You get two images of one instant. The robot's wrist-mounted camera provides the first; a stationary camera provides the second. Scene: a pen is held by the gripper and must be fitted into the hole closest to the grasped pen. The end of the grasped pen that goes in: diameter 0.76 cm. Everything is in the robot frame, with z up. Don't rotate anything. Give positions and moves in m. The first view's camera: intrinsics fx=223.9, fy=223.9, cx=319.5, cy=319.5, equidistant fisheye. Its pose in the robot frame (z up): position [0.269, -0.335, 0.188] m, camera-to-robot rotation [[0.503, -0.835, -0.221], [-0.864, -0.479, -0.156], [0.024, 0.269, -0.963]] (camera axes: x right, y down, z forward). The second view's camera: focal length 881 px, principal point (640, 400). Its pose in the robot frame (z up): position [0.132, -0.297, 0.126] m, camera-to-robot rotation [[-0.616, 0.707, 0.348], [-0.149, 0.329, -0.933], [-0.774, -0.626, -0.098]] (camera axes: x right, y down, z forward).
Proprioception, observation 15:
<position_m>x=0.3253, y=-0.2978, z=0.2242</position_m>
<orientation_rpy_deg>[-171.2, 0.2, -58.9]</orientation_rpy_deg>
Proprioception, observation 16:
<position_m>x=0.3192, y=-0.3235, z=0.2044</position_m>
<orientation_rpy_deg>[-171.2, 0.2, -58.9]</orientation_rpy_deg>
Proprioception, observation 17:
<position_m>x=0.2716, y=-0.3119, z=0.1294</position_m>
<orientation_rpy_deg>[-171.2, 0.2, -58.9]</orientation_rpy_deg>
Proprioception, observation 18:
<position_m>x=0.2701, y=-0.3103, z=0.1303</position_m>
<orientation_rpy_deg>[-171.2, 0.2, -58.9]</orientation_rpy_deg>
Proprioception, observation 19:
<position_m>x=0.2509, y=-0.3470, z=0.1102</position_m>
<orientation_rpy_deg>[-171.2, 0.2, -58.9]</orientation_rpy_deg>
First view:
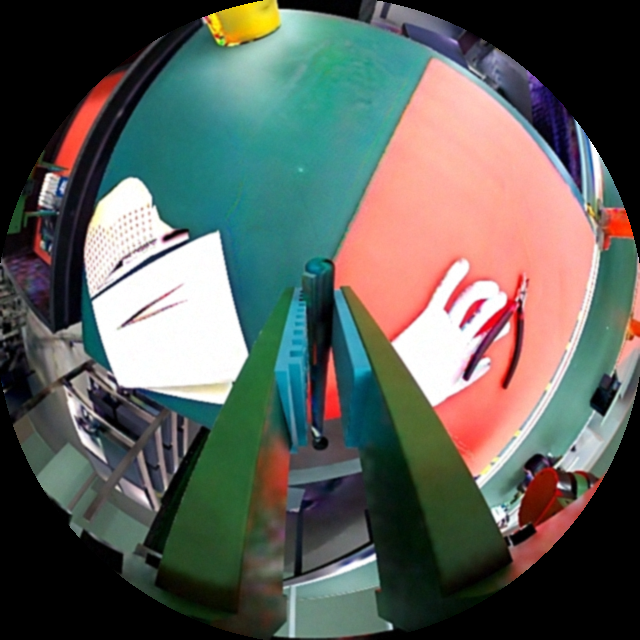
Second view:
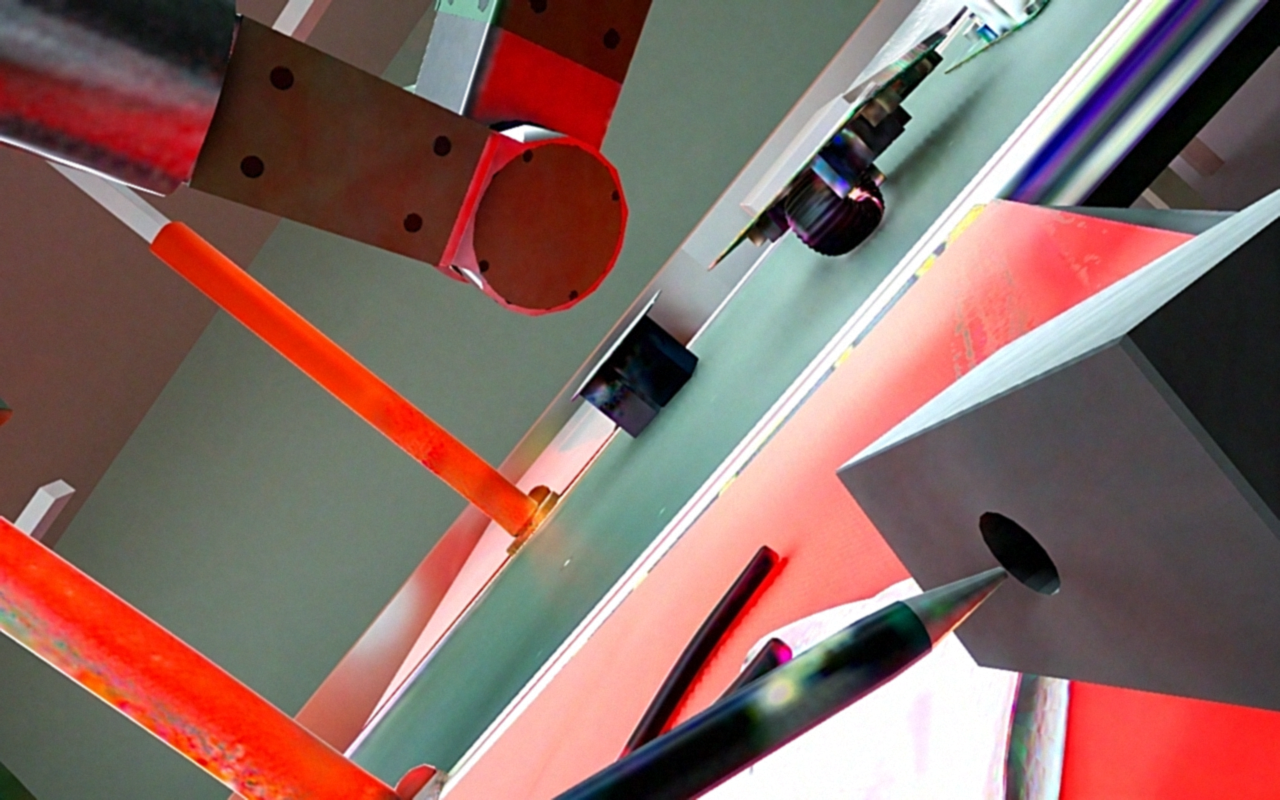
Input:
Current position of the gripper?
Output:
x=0.2509, y=-0.3470, z=0.1102
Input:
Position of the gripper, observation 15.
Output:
x=0.3253, y=-0.2978, z=0.2242
